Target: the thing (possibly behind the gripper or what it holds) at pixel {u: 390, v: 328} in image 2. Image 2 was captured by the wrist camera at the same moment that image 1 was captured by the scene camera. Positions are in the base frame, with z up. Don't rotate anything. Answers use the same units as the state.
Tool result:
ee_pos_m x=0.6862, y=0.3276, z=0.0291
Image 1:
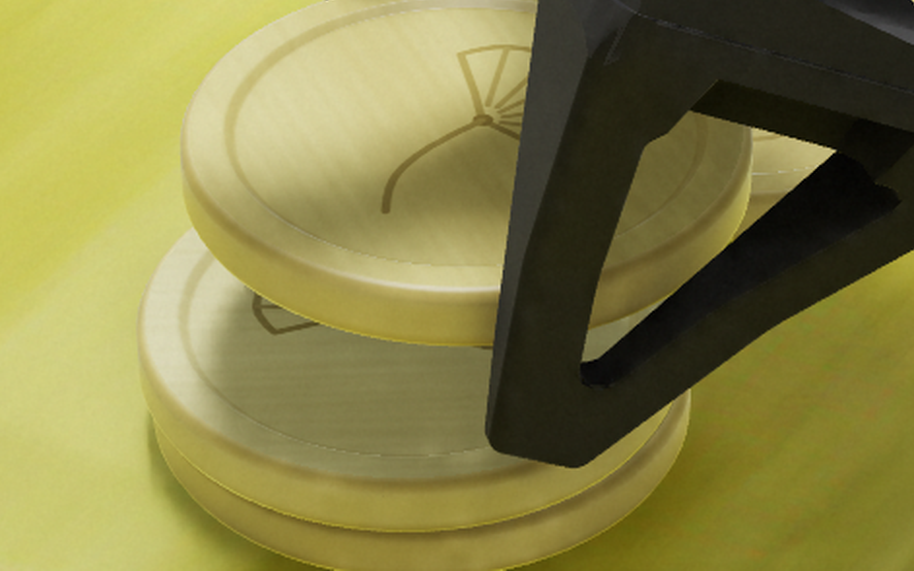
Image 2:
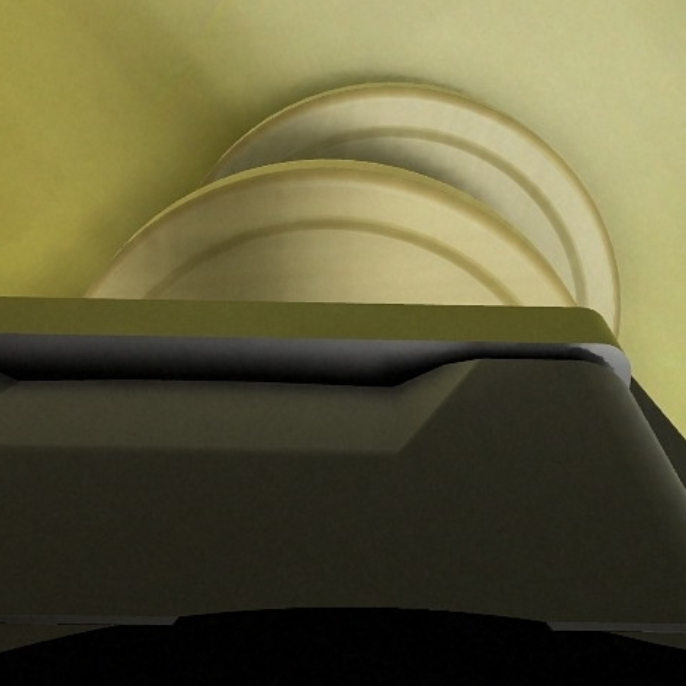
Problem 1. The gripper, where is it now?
x=0.6862, y=0.3276, z=0.0291

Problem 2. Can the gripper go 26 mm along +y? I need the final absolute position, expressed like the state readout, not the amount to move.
x=0.6862, y=0.3536, z=0.0291
